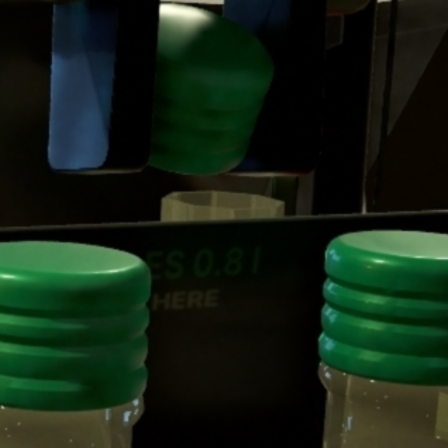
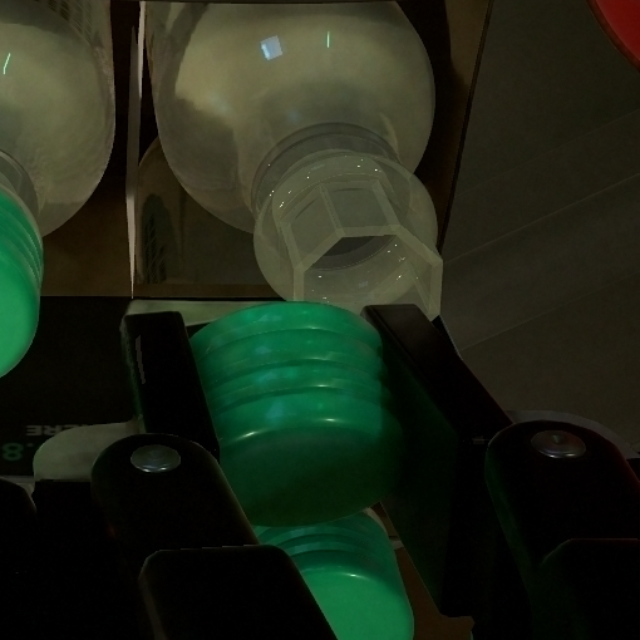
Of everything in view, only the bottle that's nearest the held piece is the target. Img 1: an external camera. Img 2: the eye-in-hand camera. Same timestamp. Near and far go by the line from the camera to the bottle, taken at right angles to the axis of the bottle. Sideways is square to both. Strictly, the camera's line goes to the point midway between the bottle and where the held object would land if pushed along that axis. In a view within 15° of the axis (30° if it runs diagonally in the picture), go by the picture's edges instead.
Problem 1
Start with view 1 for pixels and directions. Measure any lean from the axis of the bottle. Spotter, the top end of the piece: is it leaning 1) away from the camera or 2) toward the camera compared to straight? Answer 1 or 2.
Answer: 2

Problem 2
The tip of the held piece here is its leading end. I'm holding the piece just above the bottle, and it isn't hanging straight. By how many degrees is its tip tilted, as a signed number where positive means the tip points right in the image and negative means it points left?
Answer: -14°

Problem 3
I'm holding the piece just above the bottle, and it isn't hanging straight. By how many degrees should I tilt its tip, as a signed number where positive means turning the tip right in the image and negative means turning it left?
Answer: 14°

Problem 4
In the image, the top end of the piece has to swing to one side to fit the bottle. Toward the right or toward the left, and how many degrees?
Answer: Toward the left, 14°

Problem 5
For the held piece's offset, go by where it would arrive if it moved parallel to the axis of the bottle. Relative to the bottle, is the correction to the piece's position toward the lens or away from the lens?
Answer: Away from the lens

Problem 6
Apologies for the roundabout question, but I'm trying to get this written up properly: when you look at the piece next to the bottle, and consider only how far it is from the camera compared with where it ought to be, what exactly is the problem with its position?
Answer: It's too close to the camera

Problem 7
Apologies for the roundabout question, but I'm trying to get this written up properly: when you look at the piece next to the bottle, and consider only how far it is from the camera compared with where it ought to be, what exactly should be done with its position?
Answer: Move it farther from the camera

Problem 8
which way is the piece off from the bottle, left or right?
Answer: left

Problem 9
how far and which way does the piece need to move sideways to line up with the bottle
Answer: 10 mm right
